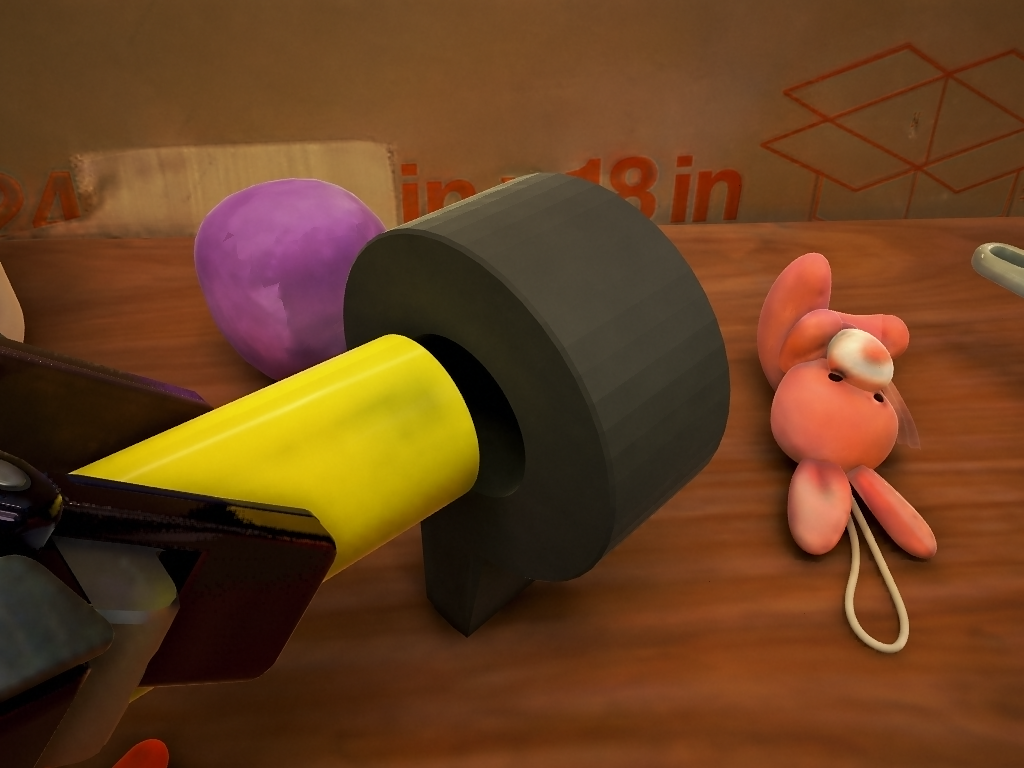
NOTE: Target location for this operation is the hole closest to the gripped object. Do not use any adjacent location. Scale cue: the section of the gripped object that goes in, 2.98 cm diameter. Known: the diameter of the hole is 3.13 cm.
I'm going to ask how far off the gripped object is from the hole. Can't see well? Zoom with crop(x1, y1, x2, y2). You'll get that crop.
crop(160, 190, 590, 620)
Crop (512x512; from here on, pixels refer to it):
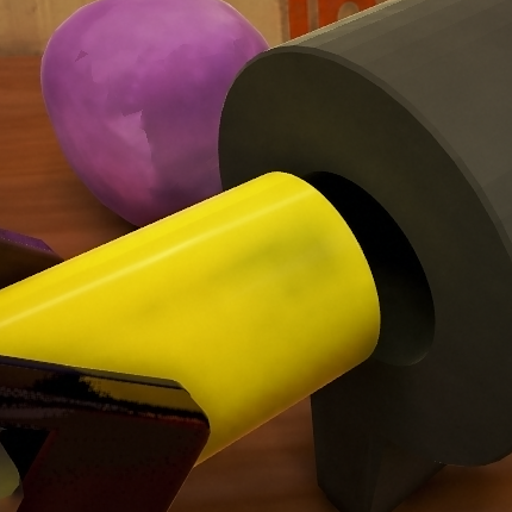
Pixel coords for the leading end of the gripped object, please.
(312, 269)
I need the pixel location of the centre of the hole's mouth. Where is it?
(356, 271)
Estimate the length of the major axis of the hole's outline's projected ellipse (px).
218 px
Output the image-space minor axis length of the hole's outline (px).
110 px
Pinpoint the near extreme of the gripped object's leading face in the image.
(358, 239)
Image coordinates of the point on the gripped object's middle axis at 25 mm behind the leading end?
(155, 350)
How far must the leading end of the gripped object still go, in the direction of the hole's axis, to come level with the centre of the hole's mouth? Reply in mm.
5.2 mm
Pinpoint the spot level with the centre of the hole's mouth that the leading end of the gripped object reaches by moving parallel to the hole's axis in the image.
(339, 252)
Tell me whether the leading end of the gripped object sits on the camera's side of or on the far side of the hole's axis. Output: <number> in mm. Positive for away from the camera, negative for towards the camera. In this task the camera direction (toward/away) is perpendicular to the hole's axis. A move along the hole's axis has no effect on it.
1.4
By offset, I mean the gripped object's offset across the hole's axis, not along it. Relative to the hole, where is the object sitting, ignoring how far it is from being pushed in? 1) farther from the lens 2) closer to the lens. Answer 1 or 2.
1
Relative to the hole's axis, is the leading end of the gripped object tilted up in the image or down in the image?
Down
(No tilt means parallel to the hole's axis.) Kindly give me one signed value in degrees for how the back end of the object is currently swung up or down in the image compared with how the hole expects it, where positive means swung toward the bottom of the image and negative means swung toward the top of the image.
-3°
